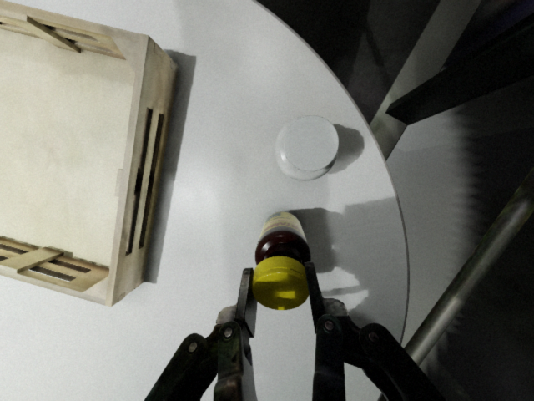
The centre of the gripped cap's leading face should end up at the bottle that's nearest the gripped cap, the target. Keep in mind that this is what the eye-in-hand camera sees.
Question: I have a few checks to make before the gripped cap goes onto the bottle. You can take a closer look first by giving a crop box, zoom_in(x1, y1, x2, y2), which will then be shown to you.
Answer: zoom_in(230, 240, 330, 340)
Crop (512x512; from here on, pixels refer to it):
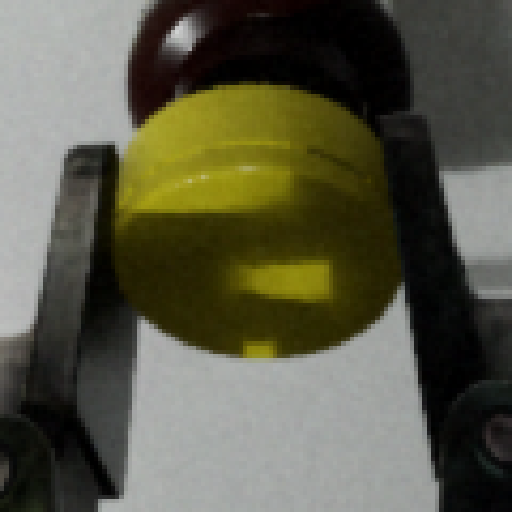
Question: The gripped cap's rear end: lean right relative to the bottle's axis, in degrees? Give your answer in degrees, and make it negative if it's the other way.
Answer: 0
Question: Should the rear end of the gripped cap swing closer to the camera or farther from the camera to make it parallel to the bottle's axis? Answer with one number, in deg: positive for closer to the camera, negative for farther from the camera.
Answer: 19
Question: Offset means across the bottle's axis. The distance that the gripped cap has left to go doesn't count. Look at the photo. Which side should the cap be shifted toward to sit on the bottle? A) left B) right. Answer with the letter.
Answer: B
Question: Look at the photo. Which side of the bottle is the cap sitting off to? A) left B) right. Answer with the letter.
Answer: A
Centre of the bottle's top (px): [269, 151]
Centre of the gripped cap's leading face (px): [255, 184]
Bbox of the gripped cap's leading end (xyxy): [120, 82, 393, 274]
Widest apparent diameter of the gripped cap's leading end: 274 px
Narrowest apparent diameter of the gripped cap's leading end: 191 px
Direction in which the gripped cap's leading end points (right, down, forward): [0.06, -0.47, 0.88]
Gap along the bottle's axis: 9.2 mm
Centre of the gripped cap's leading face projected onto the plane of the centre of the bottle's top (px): [256, 153]
